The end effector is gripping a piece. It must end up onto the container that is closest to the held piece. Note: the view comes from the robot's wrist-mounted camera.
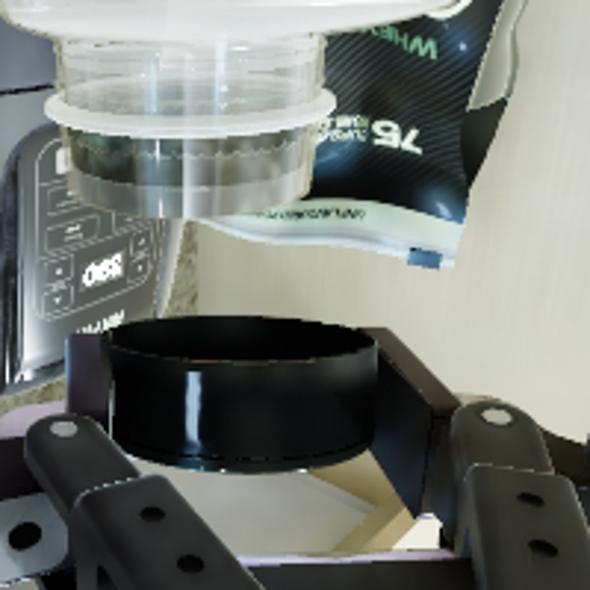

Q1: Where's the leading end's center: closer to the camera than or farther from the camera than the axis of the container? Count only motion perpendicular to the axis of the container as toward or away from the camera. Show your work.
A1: Leading end at (233, 335), container at (187, 182)
Gap along the axis ≈ 28.0 mm
Pushed straight on, it lands at (237, 200)
Its miss has a component of 18.4 px closer to the camera
Scale that way ≈ 1.46 px/mm
Offset = 18.4 / 1.46 = 12.6 mm
=> closer
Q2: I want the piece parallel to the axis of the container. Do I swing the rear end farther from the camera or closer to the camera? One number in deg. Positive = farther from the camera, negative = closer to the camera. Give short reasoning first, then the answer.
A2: Leading end at (233, 335)
10 mm back along its center line: (233, 384)
If it were straight, that would be at (232, 379)
The difference has a component of 7.1 px closer to the camera
At about 2.48 px/mm, that's 7.1 / 2.48 = 2.9 mm
Its rear end leans asin(2.9 / 10) = 17° that way, so its leading end points farther from the camera
=> 17
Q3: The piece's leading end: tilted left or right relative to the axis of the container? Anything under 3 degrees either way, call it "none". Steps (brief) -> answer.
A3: Leading end at (233, 335)
10 mm back along its center line: (233, 384)
If it were straight, that would be at (232, 379)
The difference has a component of 0.5 px right
At about 4.99 px/mm, that's 0.5 / 4.99 = 0.1 mm
Its rear end leans asin(0.1 / 10) = 1° that way, so its leading end points left
=> none
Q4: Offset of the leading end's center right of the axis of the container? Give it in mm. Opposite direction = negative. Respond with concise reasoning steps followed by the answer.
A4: Leading end at (233, 335), container at (187, 182)
Gap along the axis ≈ 28.0 mm
Pushed straight on, it lands at (237, 200)
Its miss has a component of 49.3 px right
Scale that way ≈ 5.17 px/mm
Offset = 49.3 / 5.17 = 9.5 mm
=> 9.5
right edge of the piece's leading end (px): (375, 336)
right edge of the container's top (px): (311, 182)
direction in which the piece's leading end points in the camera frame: [-0.01, -1.00, -0.09]
